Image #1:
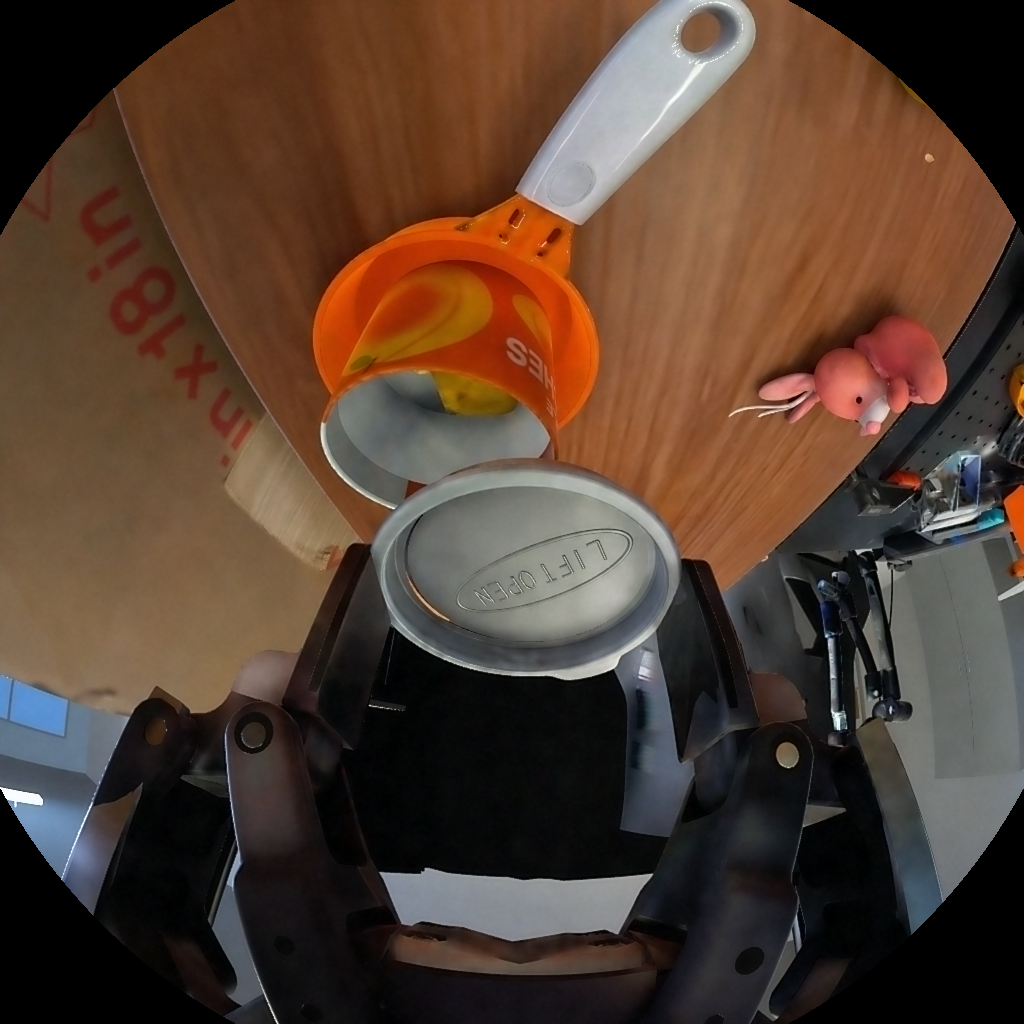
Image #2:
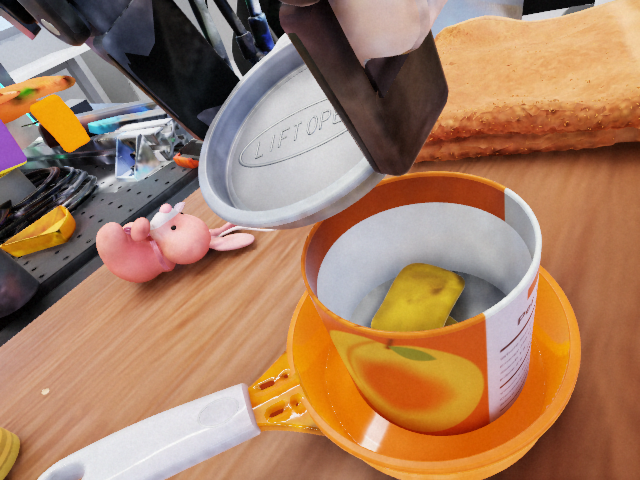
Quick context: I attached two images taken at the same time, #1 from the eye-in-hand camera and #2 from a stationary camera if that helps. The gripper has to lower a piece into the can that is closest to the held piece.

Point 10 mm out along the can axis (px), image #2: x=403, y=208
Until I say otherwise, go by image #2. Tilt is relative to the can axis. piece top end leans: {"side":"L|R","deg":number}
{"side":"L","deg":13.5}
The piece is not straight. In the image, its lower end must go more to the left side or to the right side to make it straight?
left
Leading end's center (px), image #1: x=526, y=571
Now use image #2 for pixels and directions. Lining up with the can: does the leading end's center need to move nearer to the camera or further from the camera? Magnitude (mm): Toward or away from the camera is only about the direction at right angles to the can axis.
Nearer, 17.0 mm
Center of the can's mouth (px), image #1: x=436, y=460
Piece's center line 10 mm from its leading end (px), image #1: x=525, y=606
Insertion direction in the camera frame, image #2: [0.30, 0.73, 0.62]
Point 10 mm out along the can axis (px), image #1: x=430, y=492
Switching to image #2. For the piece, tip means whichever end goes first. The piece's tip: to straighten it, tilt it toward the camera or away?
Toward, by 16.1°.
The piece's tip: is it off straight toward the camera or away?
Away, by 16.1°.
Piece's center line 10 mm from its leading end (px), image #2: x=293, y=106
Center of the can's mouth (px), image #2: x=408, y=236
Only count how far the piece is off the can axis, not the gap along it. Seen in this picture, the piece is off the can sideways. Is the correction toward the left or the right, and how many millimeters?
Toward the right, 17.2 mm
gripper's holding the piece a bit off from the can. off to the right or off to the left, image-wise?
to the left
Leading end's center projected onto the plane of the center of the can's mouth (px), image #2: x=342, y=217
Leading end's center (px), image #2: x=313, y=133
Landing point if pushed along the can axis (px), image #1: x=528, y=463
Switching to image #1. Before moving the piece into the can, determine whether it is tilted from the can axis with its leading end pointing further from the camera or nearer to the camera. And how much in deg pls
Further, 20.6 degrees
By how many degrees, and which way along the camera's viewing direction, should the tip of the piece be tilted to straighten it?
20.6° toward the camera
